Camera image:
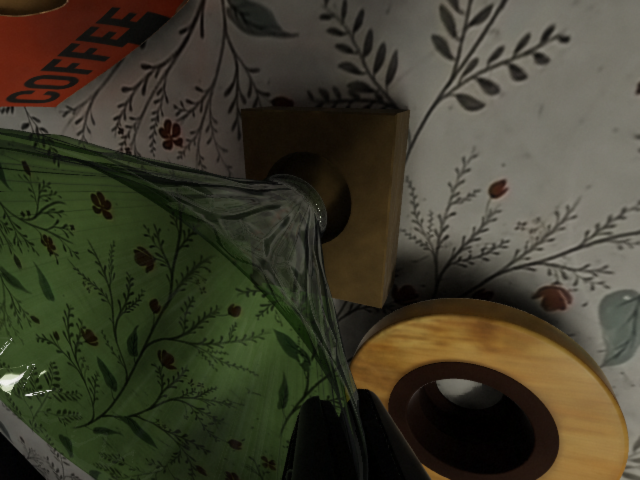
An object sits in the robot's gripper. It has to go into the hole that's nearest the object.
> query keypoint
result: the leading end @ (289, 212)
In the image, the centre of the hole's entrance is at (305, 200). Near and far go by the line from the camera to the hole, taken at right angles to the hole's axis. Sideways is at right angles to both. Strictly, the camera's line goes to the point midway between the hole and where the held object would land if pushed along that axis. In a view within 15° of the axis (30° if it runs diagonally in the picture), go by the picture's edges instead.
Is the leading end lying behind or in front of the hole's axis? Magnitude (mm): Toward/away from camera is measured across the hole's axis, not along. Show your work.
Leading end at (289, 212), hole at (305, 200)
Gap along the axis ≈ 7.4 mm
Pushed straight in, it lands at (297, 206)
Its miss has a component of 9.9 px away from the viewer
Scale that way ≈ 2.29 px/mm
Offset = 9.9 / 2.29 = 4.3 mm
So: behind, 4.3 mm
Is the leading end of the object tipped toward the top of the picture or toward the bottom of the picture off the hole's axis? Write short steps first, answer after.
Leading end at (289, 212)
50 mm back along its center line: (210, 293)
If it were straight, that would be at (198, 270)
The difference has a component of 26.1 px toward the bottom of the picture
At about 3.99 px/mm, that's 26.1 / 3.99 = 6.5 mm
Its tail end leans asin(6.5 / 50) = 7° that way, so its leading end points toward the top of the picture
So: up
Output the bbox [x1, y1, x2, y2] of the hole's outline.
[264, 151, 351, 244]
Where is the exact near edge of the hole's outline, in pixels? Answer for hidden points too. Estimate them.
(343, 176)
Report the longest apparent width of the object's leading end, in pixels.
82 px
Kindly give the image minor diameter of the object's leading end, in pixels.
67 px
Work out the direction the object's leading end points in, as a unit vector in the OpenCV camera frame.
[0.33, -0.47, 0.81]
